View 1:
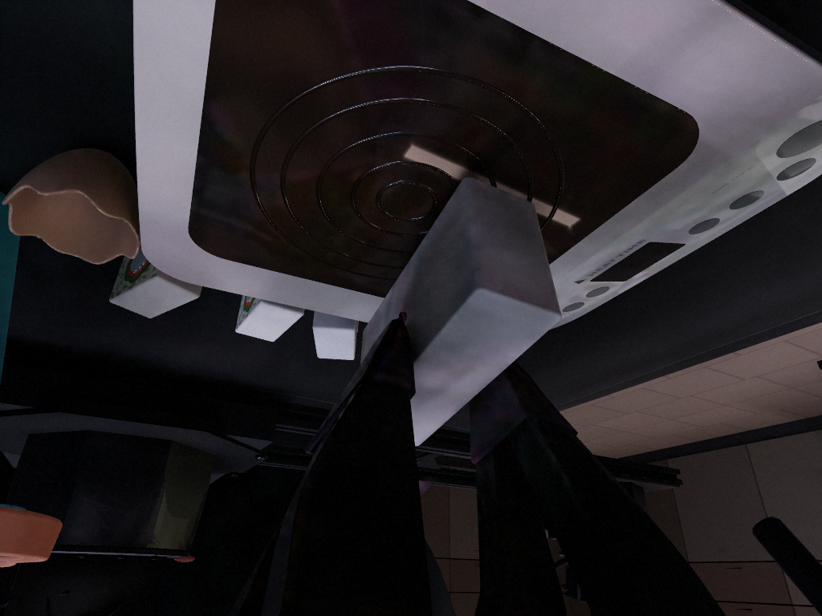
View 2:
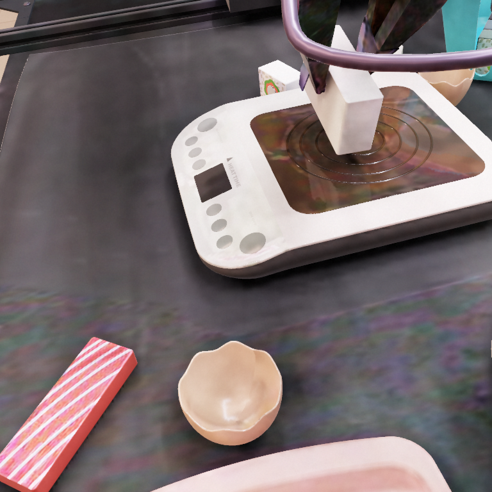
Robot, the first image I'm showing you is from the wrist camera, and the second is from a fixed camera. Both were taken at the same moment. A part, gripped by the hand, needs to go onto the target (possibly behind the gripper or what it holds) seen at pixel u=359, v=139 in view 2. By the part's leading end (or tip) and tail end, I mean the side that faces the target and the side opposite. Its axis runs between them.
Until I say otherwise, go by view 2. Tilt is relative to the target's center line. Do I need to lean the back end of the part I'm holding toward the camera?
No.
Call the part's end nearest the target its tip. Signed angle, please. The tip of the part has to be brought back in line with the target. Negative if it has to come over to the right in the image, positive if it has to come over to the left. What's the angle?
-8°
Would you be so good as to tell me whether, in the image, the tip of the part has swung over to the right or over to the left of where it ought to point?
It has swung 8° over to the left.
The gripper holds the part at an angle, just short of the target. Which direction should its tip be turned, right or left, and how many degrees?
Right, 8 degrees
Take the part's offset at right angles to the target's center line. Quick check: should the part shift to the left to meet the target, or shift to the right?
It should shift to the right.
